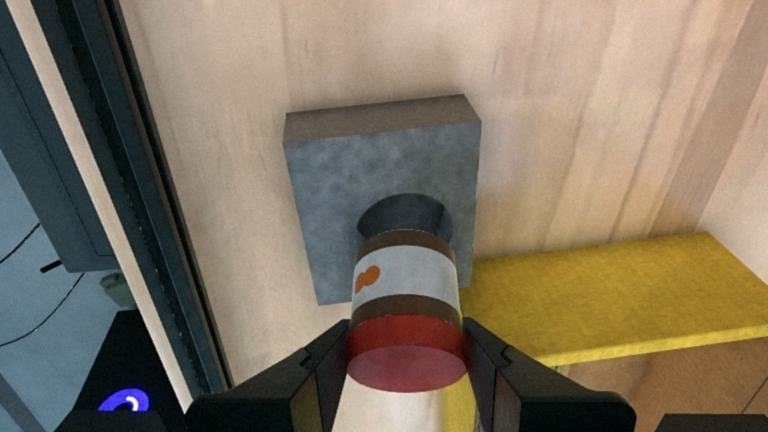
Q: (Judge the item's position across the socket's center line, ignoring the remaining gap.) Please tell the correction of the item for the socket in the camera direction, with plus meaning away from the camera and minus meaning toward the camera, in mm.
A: -6.4 mm

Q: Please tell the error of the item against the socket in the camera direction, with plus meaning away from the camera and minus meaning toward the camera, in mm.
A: +6.4 mm

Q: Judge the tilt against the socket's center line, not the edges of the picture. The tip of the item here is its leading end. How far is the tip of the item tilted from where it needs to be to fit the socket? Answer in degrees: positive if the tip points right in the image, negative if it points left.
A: +10°

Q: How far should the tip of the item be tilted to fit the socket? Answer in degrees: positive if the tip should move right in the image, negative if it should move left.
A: -10°

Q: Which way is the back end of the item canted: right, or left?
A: It's canted left.

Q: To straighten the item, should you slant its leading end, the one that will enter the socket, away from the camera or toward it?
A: away

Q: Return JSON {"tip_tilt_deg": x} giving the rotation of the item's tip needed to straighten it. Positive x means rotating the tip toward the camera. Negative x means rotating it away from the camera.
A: {"tip_tilt_deg": -11}

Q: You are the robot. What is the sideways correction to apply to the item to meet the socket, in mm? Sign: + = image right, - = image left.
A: +2.1 mm
